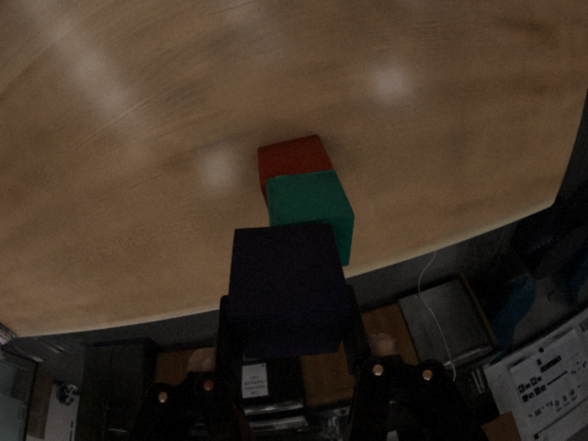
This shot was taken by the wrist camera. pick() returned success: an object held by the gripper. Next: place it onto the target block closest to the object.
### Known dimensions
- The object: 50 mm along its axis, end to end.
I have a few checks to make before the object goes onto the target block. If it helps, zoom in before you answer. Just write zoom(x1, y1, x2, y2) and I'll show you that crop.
zoom(140, 150, 390, 400)
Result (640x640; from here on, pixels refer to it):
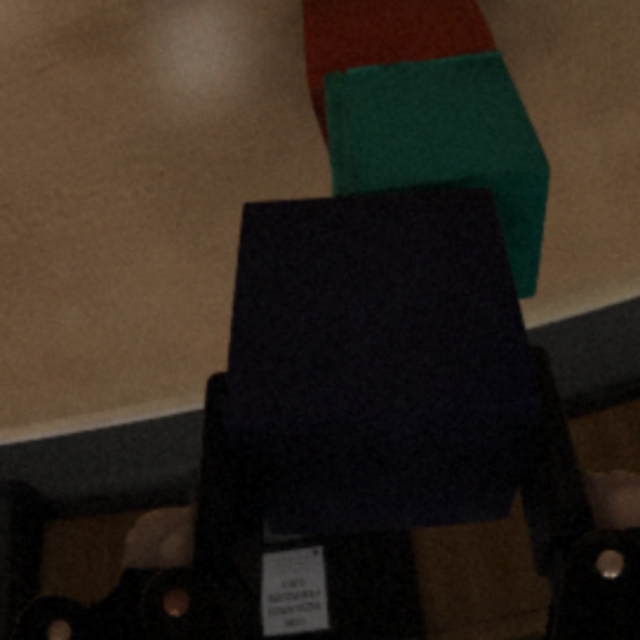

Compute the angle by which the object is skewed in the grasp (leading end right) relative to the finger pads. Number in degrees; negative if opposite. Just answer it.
0

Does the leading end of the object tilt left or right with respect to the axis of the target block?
Right

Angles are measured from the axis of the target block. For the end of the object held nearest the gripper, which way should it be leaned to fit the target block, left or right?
right

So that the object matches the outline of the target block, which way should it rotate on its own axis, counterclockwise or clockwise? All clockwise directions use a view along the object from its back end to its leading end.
Counterclockwise

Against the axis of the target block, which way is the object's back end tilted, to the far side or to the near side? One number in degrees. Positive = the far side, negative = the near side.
-1

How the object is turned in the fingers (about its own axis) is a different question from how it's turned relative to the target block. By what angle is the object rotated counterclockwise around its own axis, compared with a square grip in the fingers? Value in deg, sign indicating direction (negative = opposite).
-2

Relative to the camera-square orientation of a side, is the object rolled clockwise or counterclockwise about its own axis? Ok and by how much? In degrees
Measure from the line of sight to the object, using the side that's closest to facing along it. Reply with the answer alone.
0 degrees

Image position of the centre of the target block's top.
[445, 253]

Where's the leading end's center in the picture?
[372, 275]

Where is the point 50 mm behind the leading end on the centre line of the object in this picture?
[386, 483]

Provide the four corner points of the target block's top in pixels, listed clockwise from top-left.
[331, 196], [552, 165], [537, 298], [355, 326]

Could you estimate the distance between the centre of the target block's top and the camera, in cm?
16.8 cm

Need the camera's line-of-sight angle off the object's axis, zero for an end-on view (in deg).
49 degrees

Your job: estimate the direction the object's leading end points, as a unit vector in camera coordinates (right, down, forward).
[-0.07, -0.67, 0.74]

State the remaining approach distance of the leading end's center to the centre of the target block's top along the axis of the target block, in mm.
4.0 mm

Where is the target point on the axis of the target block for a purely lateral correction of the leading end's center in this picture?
[448, 266]

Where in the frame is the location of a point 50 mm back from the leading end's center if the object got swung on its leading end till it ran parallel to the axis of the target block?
[402, 482]

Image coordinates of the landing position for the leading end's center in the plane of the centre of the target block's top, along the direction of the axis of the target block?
[370, 262]

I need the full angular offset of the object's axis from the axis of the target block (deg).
3 degrees
